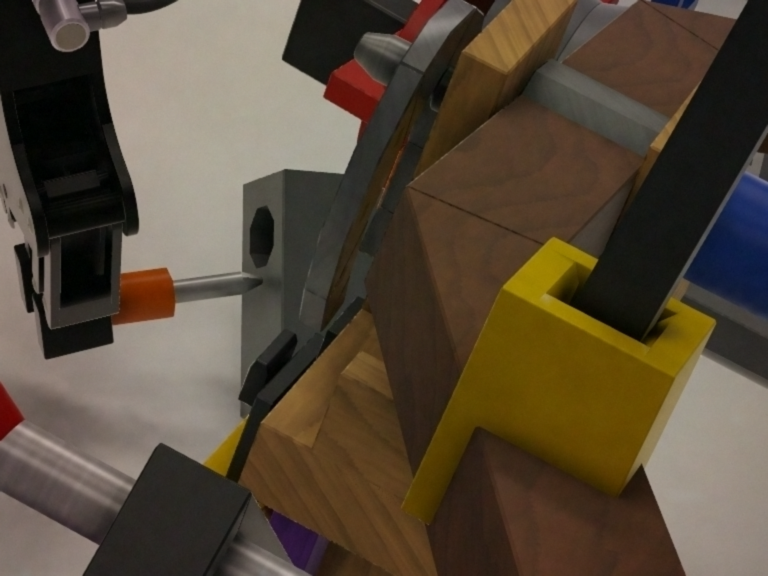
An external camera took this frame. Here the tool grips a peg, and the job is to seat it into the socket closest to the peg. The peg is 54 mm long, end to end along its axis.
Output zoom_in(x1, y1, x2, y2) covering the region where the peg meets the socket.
zoom_in(100, 180, 360, 440)
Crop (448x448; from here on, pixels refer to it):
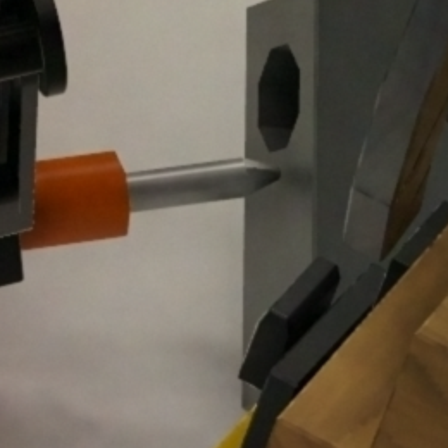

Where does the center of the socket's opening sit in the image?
(278, 98)

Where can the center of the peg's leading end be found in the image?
(279, 172)

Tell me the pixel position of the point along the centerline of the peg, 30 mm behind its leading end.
(92, 197)

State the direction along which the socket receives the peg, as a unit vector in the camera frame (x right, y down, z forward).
[0.90, 0.06, 0.43]

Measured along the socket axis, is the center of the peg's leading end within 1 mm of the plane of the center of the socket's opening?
yes

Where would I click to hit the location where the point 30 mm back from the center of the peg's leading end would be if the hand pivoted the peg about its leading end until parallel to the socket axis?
(96, 160)

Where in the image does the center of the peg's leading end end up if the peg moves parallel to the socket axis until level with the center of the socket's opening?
(284, 172)

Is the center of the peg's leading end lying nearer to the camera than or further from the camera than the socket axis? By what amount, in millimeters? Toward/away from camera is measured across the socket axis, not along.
nearer, 4.4 mm

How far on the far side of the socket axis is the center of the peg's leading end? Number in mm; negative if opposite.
-4.4

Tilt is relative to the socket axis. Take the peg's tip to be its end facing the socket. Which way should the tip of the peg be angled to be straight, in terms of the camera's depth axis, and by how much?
Away from the camera, 5°

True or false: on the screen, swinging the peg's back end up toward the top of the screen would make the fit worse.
False

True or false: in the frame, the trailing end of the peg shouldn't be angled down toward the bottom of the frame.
True
